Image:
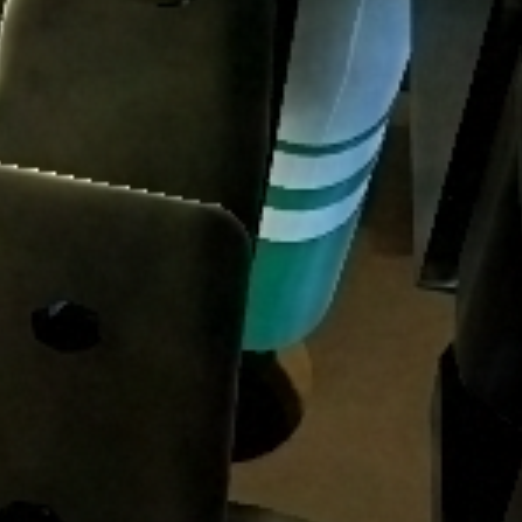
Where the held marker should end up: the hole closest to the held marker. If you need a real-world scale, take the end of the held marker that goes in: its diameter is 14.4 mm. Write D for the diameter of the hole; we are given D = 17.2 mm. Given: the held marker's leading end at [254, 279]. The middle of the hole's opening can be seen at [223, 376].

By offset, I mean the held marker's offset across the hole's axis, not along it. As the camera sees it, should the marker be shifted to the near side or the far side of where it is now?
the near side

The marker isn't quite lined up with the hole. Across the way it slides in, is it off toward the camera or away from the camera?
away

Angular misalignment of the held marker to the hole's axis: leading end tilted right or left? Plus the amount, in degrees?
1 degree right

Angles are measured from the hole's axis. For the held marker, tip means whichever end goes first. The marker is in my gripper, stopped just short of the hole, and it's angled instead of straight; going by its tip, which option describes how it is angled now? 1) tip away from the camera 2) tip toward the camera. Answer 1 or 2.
2

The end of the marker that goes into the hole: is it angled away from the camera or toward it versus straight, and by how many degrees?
Toward the camera, 4°

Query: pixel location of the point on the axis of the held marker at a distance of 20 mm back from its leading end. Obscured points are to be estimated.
[280, 175]

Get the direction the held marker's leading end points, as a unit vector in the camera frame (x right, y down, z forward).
[-0.13, 0.52, 0.85]

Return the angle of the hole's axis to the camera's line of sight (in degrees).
20

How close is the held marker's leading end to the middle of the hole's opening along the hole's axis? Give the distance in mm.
14.5 mm

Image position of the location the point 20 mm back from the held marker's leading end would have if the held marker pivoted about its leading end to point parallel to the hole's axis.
[281, 190]

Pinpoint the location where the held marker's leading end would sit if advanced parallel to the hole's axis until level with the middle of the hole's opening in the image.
[238, 335]
